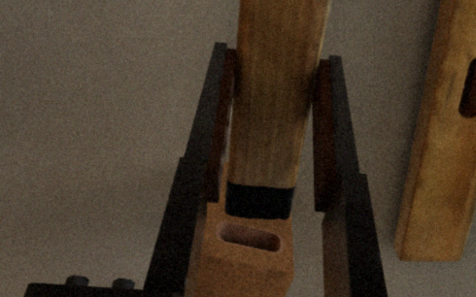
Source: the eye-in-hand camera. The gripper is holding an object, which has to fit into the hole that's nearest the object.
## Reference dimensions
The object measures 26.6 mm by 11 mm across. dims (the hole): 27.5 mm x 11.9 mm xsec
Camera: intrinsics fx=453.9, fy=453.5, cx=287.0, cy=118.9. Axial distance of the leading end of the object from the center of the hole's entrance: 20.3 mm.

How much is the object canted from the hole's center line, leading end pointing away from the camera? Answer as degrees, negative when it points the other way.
10
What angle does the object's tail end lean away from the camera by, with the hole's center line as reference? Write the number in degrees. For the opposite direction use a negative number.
-10
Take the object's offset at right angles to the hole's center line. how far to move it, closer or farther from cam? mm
farther, 6.5 mm
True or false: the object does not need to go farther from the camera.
False
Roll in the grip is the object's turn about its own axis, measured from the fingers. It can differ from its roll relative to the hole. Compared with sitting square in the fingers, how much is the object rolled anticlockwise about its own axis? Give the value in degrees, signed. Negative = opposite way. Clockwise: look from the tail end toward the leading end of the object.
0
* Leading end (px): (257, 210)
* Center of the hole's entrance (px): (250, 237)
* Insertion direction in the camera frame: [-0.31, 0.84, 0.45]
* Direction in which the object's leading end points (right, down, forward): [-0.13, 0.80, 0.59]
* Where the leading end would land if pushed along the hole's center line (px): (244, 246)
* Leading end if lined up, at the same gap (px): (263, 202)
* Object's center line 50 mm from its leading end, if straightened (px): (296, 105)
